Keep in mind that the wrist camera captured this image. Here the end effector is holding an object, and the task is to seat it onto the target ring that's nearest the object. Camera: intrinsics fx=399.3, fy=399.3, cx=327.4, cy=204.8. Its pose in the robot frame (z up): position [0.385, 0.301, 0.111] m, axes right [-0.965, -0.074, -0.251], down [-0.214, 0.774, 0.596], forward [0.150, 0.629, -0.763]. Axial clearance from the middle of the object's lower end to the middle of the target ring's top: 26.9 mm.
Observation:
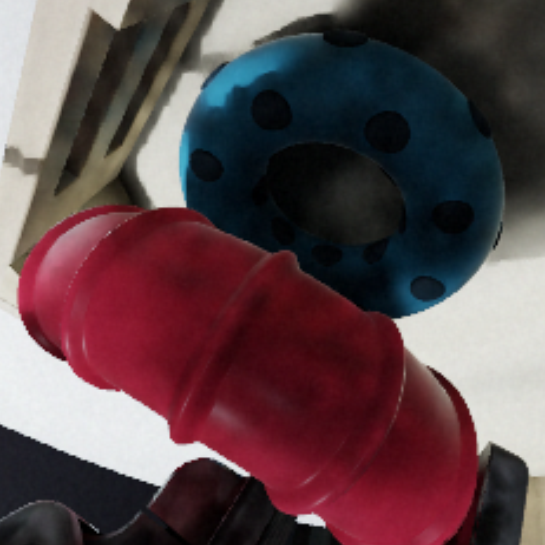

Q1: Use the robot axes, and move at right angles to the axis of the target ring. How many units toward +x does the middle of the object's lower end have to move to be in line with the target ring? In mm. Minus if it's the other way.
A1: -1.0
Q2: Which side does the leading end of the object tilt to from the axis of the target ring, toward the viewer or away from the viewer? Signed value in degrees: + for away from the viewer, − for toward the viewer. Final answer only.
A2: -17
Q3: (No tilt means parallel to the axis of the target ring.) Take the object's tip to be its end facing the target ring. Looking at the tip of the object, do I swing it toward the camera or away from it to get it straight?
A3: Away
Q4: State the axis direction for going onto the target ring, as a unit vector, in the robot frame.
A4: [0.00, 0.00, -1.00]
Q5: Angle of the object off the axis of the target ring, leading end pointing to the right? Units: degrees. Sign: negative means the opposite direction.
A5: 8
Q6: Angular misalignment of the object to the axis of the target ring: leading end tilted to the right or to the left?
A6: Right
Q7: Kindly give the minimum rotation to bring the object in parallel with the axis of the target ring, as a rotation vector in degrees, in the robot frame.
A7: [15, -12, 0]
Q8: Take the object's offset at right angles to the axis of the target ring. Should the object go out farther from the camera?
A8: No
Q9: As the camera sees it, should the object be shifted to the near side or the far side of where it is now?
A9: the near side
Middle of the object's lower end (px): (282, 322)
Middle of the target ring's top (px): (318, 232)
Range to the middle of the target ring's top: 11.1 cm
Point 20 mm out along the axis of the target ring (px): (296, 287)
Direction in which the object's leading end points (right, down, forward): [0.46, -0.71, 0.53]
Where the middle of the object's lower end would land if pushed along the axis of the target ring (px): (314, 245)
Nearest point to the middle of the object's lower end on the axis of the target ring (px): (287, 309)
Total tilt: 19°
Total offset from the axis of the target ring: 5.3 mm
